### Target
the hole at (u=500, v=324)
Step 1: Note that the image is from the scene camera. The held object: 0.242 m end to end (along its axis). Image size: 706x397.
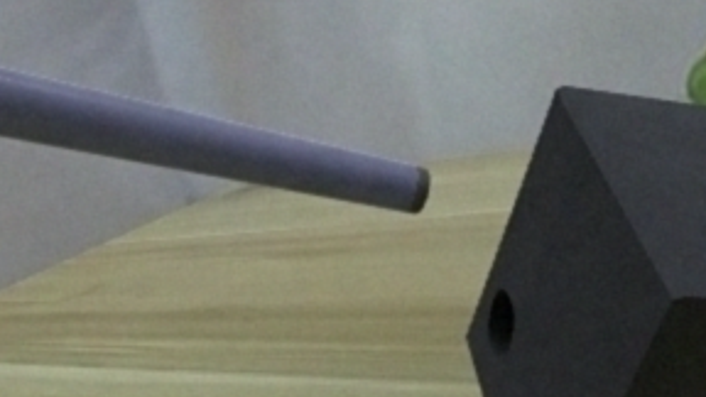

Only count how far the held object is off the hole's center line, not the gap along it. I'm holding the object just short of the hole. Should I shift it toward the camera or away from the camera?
I should shift it away from the camera.
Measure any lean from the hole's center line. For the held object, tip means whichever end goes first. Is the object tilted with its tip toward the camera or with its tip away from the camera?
It's tilted 2° with its tip away from the camera.
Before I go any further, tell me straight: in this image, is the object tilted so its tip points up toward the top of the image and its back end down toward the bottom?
No
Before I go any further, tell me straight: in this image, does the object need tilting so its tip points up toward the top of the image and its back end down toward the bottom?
Yes
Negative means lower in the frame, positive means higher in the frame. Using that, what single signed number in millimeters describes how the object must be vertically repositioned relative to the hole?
-10.8 mm
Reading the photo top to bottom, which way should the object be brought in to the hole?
Toward the bottom
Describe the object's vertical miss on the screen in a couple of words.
Too far up
